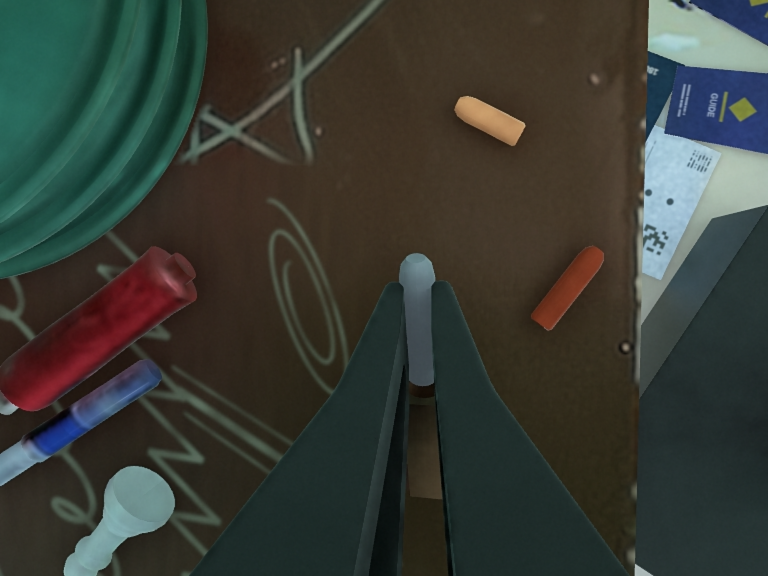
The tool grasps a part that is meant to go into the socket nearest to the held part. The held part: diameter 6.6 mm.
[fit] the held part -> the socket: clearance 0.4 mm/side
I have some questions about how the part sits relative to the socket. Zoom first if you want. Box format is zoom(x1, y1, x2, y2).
zoom(280, 230, 520, 470)
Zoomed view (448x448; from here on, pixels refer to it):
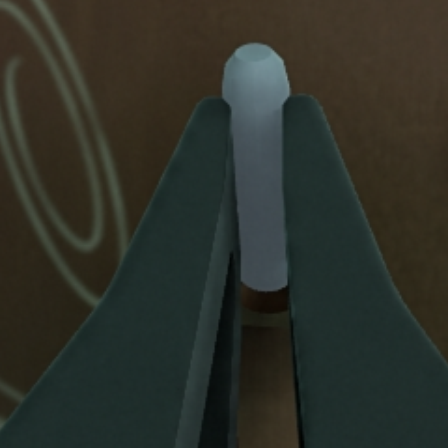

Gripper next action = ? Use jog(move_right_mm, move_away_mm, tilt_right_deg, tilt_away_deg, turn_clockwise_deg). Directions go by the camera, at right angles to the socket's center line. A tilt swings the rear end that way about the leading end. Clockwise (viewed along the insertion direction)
jog(0.2, -0.2, 0, 6, 0)
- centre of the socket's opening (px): (270, 293)
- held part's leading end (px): (267, 274)
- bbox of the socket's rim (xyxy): [236, 274, 305, 313]
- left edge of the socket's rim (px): (236, 295)
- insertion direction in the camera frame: [0.08, 0.90, 0.44]
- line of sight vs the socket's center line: 55.2°
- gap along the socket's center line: 2.4 mm
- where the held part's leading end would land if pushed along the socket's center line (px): (268, 292)
